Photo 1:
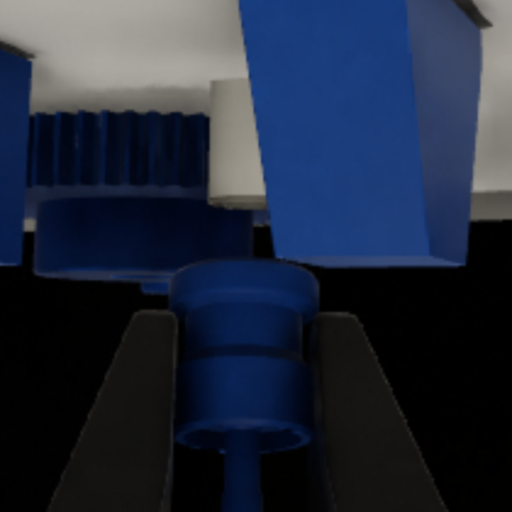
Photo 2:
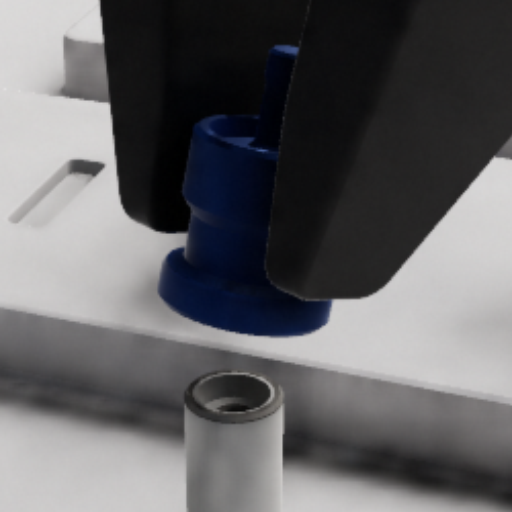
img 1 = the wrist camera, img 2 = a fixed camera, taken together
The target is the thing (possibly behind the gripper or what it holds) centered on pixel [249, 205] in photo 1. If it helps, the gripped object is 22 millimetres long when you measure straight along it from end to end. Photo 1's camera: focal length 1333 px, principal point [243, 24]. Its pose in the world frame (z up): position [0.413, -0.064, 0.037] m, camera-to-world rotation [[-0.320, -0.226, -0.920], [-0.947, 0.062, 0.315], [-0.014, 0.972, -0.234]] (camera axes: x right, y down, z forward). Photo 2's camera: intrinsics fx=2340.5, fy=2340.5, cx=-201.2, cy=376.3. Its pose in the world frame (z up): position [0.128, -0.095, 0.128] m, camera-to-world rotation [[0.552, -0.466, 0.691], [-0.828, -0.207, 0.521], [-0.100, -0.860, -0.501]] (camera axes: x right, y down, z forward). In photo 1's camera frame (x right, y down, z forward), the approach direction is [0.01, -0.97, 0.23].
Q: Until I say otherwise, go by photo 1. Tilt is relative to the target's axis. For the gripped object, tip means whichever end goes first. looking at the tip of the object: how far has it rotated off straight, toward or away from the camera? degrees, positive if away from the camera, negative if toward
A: +15°
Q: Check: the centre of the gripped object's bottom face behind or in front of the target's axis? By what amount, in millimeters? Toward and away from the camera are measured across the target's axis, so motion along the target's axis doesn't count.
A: In front, 1.6 mm
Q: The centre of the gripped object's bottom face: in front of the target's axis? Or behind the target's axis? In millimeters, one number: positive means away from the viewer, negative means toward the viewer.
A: -1.6
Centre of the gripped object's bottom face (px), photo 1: [244, 279]
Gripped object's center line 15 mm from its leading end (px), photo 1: [242, 438]
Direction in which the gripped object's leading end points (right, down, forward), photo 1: [0.01, -0.87, 0.48]
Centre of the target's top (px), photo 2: [233, 392]
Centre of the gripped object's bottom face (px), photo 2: [241, 308]
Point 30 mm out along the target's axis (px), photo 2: [230, 67]
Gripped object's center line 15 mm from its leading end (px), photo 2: [275, 136]
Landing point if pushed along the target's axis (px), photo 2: [242, 383]
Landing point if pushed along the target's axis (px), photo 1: [245, 204]
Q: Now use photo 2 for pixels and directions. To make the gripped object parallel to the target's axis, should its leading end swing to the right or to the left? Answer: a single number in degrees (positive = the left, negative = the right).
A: -11
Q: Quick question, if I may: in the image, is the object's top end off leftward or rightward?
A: It is off 11° rightward.
